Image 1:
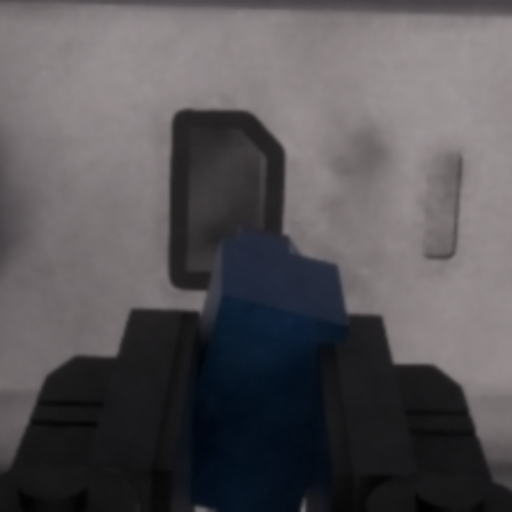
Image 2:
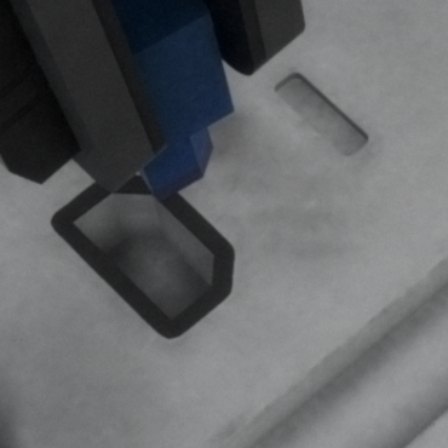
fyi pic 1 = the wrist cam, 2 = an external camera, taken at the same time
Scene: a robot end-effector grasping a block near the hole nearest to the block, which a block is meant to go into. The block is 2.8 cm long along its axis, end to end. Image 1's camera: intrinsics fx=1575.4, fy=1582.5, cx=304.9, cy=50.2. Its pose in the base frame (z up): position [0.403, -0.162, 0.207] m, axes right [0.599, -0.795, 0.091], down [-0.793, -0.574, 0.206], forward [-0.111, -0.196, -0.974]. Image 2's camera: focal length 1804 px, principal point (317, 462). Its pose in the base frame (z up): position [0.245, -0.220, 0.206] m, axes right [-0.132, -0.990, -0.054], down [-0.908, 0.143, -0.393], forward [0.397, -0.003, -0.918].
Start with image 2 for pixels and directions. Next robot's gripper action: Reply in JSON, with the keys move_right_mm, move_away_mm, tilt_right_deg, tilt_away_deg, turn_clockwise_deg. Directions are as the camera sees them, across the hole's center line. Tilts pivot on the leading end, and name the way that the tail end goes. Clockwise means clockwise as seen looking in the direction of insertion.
{"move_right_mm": -3.6, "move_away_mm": 2.1, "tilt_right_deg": 4, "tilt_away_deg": 1, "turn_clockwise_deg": 0}
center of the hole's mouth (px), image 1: (226, 201)
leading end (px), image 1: (257, 307)
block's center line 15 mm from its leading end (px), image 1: (256, 360)
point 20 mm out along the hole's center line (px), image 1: (234, 253)
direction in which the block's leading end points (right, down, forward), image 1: [-0.02, -0.20, 0.98]
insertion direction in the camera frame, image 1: [-0.09, -0.21, 0.97]
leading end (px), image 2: (152, 124)
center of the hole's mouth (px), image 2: (151, 245)
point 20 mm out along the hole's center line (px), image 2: (126, 155)
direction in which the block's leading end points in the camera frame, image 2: [0.11, 0.35, 0.93]
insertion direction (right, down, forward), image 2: [0.05, 0.39, 0.92]
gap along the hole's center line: 28 mm
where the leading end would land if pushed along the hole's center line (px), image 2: (184, 252)
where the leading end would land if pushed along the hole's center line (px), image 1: (243, 228)

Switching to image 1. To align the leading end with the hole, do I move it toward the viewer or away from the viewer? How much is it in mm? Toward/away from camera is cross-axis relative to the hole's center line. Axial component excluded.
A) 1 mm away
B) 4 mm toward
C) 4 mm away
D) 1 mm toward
B
